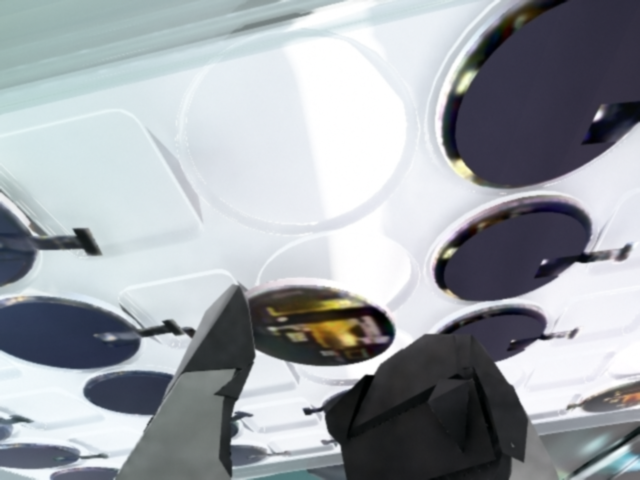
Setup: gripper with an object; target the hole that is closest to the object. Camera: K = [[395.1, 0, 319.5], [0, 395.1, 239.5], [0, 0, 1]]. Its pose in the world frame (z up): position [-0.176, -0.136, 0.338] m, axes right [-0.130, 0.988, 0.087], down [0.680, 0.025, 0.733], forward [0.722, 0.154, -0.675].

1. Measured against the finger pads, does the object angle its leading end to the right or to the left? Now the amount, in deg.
3 deg right
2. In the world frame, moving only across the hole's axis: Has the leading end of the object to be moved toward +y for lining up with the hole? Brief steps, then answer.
Move to the right ≈ 8.0 mm, along [-0.20, 0.98, 0.00]
Move away from the viewer ≈ 1.3 mm, along [0.98, 0.20, 0.00]
y: 8.0 × 0.98 + 1.3 × 0.2 = 8.1 mm
=> yes
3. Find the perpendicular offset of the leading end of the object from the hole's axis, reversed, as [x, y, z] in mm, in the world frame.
[-0.4, 8.1, 0.0]
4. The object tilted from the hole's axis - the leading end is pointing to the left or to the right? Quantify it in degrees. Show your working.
Leading end at [313, 323]
10 mm back along its center line: [310, 356]
If it were straight, that would be at [316, 355]
The difference has a component of 6.4 px to the left
At about 3.73 px/mm, that's 6.4 / 3.73 = 1.7 mm
Its tail end leans asin(1.7 / 10) = 10° that way, so its leading end points to the right
=> 10 deg right
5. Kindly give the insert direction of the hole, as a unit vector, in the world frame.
[0.00, 0.00, -1.00]
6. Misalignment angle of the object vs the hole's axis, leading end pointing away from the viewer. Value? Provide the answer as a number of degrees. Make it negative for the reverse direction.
-1
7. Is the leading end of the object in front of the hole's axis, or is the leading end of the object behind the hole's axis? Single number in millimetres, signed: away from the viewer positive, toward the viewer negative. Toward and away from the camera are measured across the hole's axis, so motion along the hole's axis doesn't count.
-1.3
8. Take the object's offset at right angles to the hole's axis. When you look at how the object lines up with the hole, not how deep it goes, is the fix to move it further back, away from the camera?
Yes
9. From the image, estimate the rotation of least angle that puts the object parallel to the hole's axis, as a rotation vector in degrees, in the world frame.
[-9, -3, 0]
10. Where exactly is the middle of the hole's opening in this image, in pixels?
[337, 289]
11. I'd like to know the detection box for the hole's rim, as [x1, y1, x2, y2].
[257, 236, 417, 330]
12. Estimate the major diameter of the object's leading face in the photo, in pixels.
163
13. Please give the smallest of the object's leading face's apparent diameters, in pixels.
80
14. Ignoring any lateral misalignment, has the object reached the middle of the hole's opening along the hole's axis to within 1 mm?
no
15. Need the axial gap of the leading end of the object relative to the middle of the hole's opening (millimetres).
11.4
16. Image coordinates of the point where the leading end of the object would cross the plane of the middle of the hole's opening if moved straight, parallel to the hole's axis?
[310, 290]
